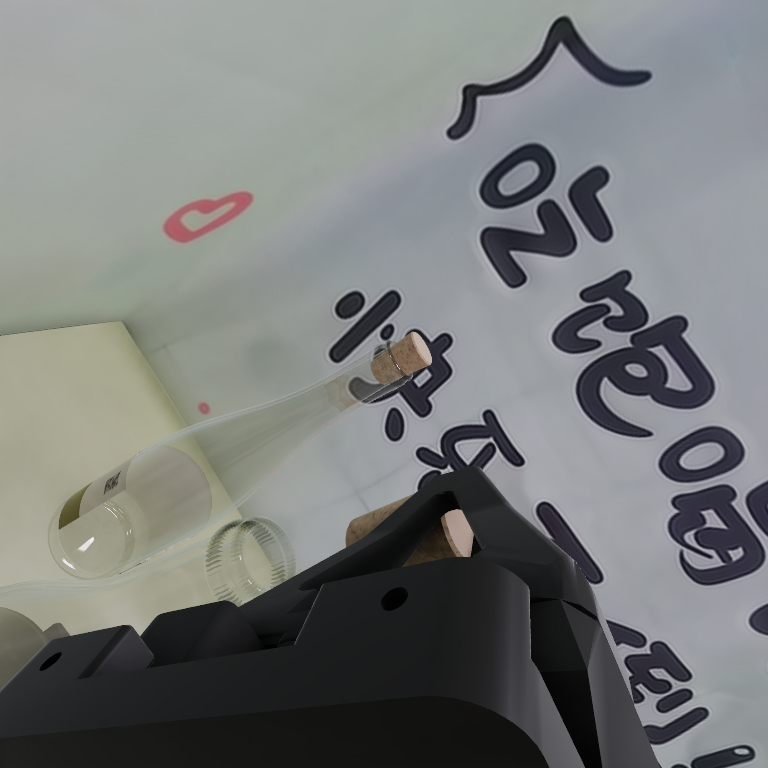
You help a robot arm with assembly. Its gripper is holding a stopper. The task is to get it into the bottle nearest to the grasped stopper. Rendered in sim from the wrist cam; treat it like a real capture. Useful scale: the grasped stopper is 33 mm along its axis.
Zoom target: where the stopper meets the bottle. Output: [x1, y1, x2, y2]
[180, 390, 540, 750]
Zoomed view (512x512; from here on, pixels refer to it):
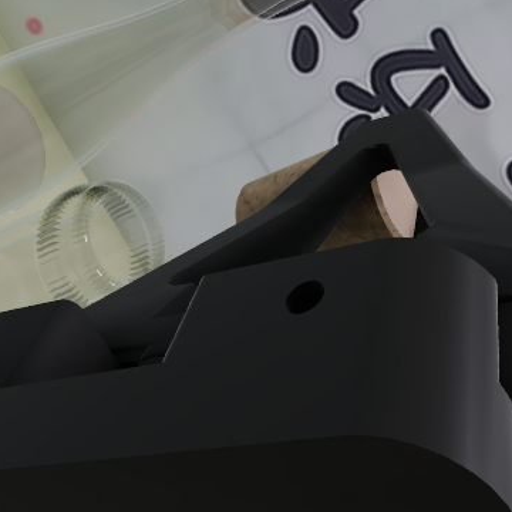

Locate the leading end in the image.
[255, 222]

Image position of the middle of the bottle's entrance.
[128, 235]

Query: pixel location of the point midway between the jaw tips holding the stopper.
[412, 159]

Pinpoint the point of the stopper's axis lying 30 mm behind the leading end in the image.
[382, 189]

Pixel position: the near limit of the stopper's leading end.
[235, 232]

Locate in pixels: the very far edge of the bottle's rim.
[156, 224]

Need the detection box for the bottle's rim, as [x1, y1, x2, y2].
[93, 189, 160, 283]

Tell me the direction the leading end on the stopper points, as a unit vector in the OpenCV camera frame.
[-0.85, 0.35, 0.40]

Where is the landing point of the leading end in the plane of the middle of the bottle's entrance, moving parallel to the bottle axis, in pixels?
[137, 273]

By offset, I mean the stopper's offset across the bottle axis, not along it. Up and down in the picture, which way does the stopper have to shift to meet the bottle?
Up

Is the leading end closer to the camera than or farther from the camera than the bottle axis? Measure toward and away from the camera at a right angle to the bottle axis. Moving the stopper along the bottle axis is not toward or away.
closer

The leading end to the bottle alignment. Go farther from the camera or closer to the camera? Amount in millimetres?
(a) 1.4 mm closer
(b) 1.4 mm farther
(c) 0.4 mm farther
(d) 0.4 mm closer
b

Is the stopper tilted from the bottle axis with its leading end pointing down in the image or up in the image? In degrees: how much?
up, 7 deg
